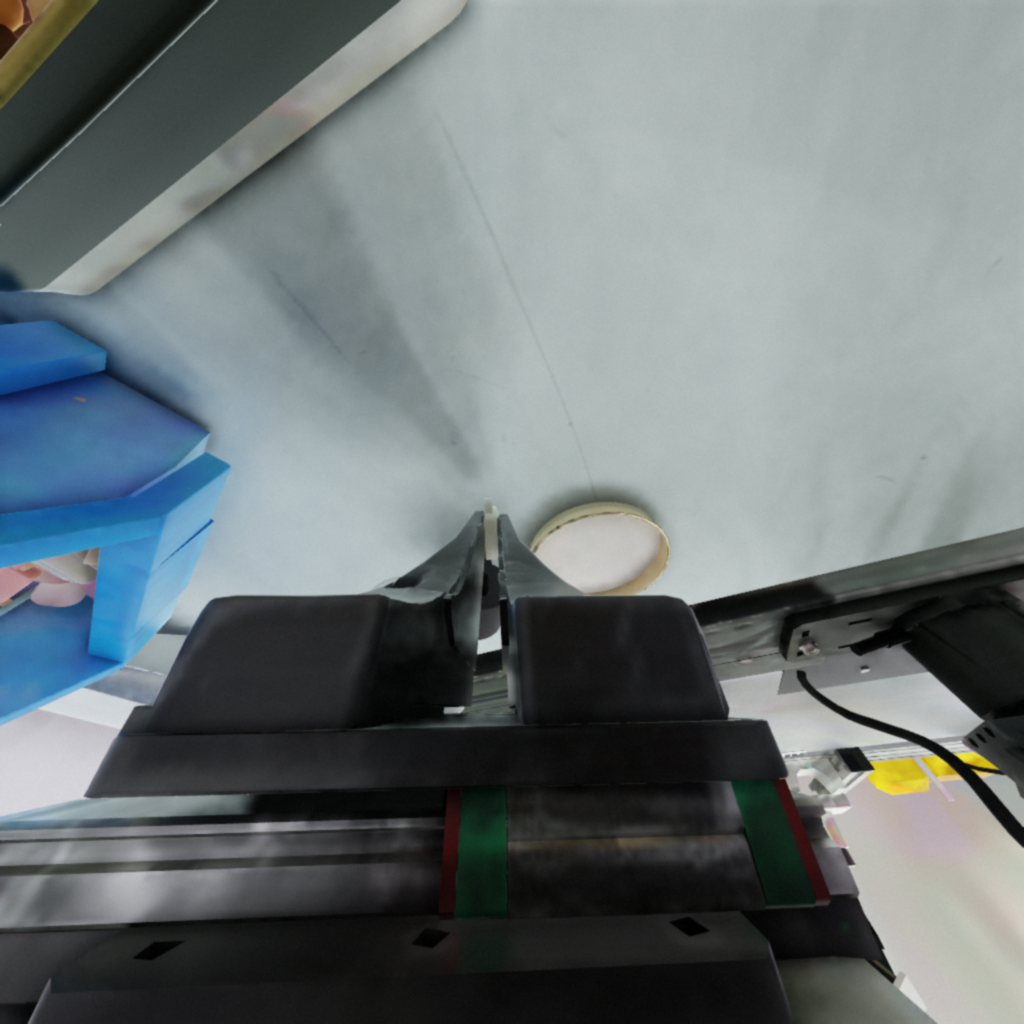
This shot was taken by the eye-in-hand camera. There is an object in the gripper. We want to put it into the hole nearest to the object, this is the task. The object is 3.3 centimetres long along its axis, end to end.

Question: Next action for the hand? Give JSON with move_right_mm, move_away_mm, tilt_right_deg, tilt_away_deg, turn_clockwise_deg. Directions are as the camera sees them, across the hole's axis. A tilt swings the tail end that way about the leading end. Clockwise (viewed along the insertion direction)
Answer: {"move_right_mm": -2.6, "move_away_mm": -2.2, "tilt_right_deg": 9, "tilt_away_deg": -8, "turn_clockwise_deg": 0}
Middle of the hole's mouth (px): [482, 584]
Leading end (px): [492, 555]
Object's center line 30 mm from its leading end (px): [490, 504]
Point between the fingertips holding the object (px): [491, 510]
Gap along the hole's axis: 22.0 mm
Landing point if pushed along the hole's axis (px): [487, 581]
